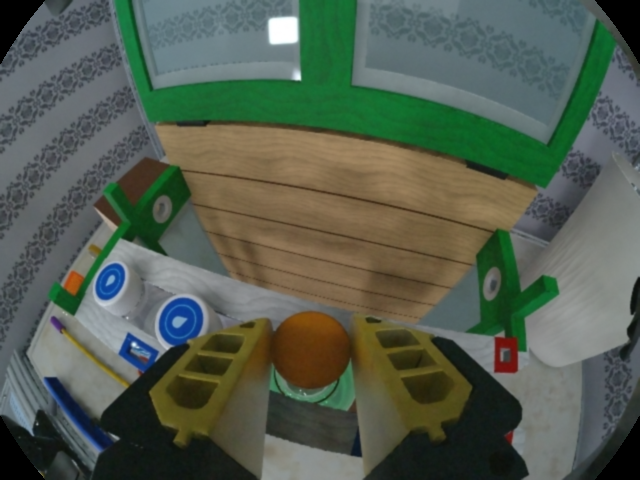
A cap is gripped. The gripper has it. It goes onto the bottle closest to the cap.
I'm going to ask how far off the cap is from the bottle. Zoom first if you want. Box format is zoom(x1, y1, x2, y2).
zoom(260, 290, 400, 430)
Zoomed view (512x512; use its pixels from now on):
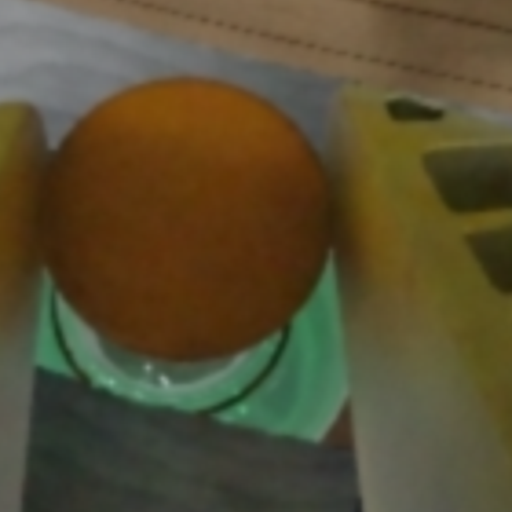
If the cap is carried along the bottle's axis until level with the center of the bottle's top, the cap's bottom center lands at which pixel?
(187, 235)
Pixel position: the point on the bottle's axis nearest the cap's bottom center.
(165, 288)
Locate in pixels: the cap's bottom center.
(186, 230)
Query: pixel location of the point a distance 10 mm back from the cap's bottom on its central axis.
(185, 218)
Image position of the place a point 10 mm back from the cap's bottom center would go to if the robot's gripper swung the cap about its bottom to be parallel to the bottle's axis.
(184, 212)
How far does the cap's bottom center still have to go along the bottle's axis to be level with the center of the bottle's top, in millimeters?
Unclear from nearly end-on: probably 0 to 7 mm. A look from the side would help.
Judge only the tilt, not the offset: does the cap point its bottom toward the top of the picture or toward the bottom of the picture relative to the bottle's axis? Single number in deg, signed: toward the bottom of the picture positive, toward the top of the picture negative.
-4
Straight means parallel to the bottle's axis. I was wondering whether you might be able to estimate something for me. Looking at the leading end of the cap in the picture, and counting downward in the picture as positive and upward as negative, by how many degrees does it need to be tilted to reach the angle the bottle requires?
+4°
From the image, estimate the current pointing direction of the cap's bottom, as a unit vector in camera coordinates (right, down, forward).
[-0.02, 0.55, 0.84]
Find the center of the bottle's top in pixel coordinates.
(166, 292)
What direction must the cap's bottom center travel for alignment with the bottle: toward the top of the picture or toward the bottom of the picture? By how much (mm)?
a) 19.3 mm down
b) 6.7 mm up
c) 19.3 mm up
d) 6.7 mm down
d
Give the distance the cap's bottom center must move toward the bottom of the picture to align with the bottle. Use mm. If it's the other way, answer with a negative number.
6.7
